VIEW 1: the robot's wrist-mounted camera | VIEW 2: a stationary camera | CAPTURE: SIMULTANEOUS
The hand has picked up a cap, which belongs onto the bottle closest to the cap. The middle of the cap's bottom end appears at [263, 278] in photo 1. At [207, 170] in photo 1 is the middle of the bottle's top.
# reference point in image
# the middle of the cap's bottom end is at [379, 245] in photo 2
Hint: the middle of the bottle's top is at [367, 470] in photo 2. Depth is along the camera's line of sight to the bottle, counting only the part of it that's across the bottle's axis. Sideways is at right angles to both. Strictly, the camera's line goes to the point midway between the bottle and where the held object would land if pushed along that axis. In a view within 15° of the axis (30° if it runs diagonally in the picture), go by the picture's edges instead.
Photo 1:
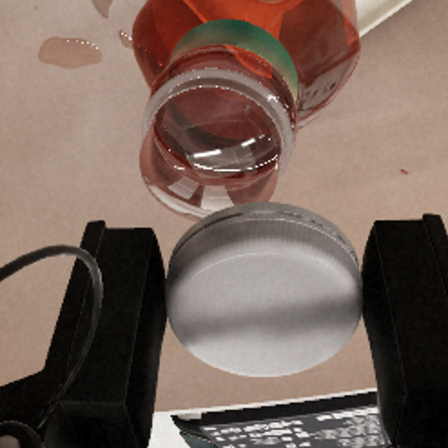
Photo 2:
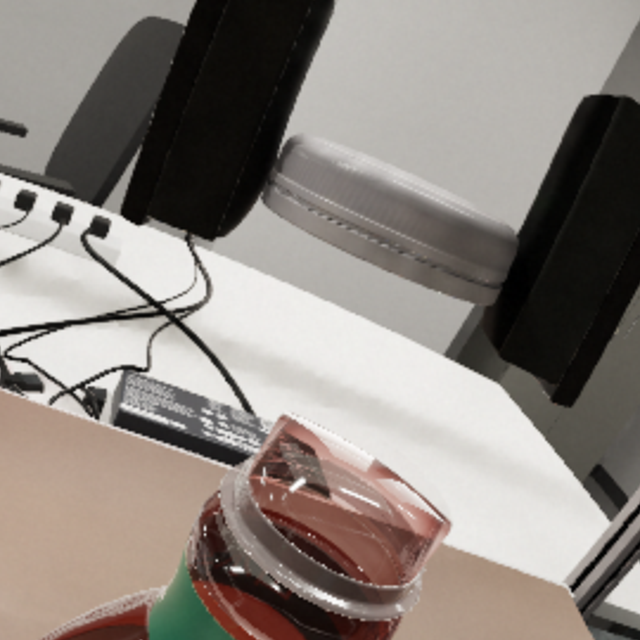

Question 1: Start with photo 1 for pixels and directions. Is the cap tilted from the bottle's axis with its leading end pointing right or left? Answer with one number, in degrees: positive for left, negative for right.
5

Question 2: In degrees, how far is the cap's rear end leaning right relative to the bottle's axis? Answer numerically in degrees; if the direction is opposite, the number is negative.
5

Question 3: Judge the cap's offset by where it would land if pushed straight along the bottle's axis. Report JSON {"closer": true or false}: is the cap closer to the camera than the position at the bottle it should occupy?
{"closer": false}

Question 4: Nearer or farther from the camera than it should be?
farther
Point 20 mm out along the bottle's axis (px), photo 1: [194, 219]
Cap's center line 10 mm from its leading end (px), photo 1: [264, 312]
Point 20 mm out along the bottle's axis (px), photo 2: [429, 373]
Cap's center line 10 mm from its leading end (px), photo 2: [404, 189]
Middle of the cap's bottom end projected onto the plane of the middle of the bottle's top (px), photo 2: [283, 415]
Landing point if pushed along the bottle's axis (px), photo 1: [274, 186]

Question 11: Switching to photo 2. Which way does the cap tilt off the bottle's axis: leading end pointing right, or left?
Right

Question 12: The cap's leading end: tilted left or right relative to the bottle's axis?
Right
